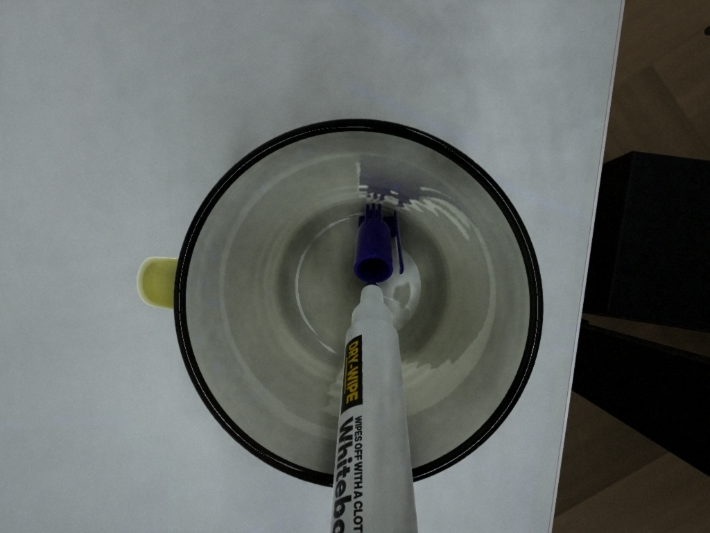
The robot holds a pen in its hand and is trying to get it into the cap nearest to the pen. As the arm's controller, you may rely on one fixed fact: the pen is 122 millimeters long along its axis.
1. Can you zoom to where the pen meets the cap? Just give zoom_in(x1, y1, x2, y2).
zoom_in(290, 190, 430, 330)
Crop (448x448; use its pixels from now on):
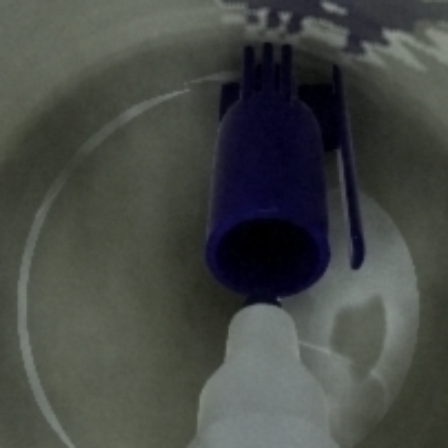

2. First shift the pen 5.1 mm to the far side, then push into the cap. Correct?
No. Tilt the pen's back end 11° to the far side, pivoting on its leading end. Then make that move, and push it straight in.

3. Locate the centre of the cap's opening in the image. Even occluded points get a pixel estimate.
(267, 257)

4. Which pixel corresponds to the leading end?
(261, 290)

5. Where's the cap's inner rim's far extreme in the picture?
(266, 293)

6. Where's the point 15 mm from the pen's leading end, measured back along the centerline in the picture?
(262, 376)

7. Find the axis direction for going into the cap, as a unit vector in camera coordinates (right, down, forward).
[0.05, -0.69, 0.72]

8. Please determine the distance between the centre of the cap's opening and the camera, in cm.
12.4 cm

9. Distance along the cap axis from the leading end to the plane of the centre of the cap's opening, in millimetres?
10.7 mm

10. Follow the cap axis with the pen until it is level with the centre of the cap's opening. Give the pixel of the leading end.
(263, 227)

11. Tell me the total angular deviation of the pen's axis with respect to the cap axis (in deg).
11°
